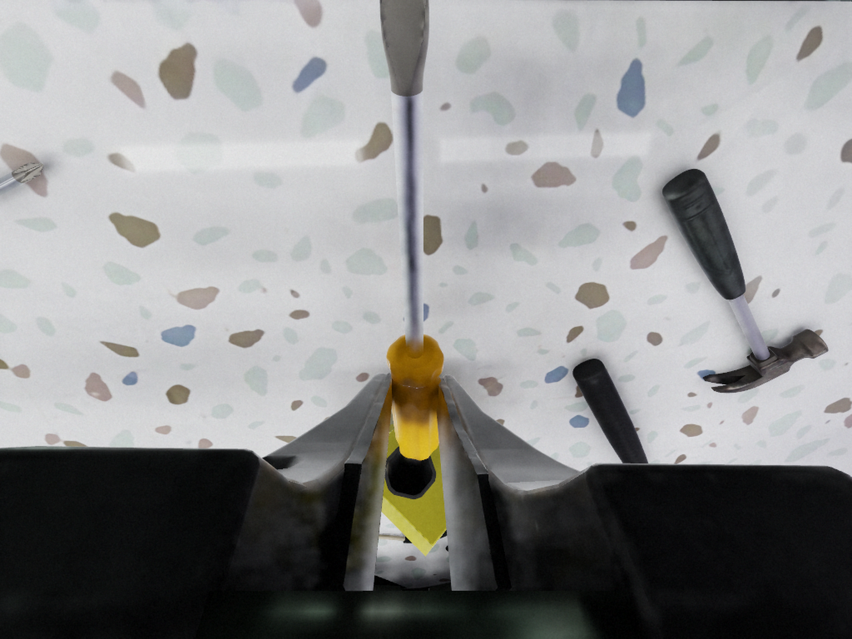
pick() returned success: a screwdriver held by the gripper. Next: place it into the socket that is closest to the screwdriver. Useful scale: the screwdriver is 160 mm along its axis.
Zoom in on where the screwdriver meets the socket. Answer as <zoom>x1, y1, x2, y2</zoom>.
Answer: <zoom>320, 370, 490, 540</zoom>
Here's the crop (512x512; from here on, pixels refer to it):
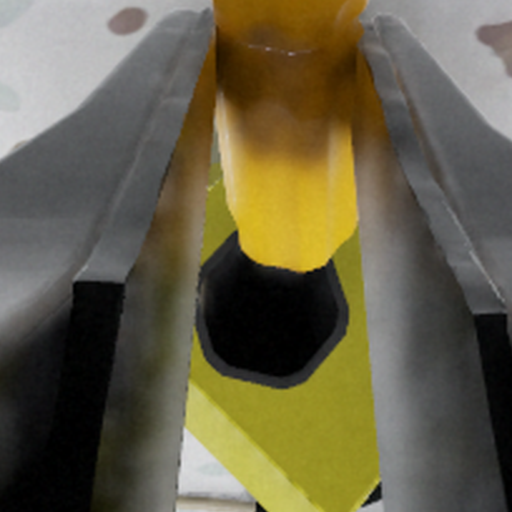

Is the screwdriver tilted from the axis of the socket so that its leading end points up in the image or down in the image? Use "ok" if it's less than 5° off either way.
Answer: ok

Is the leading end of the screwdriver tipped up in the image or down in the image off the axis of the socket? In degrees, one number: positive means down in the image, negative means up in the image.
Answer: 4

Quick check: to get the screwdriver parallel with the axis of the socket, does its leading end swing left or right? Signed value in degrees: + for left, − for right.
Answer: 4

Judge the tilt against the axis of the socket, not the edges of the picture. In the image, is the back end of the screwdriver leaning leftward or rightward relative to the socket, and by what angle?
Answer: Leftward, 4°

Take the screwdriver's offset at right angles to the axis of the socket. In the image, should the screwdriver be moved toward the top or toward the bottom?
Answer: Bottom

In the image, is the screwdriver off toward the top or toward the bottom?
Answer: Top
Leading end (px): (293, 214)
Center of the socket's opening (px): (268, 304)
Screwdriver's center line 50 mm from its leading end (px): (288, 34)
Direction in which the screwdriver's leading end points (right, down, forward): [-0.01, 0.61, 0.79]

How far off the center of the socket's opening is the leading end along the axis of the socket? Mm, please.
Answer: Hard to tell from nearly end-on: probably 29 to 52 mm. A look from the side would help.
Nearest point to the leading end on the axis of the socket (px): (278, 239)
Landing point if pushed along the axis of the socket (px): (281, 281)
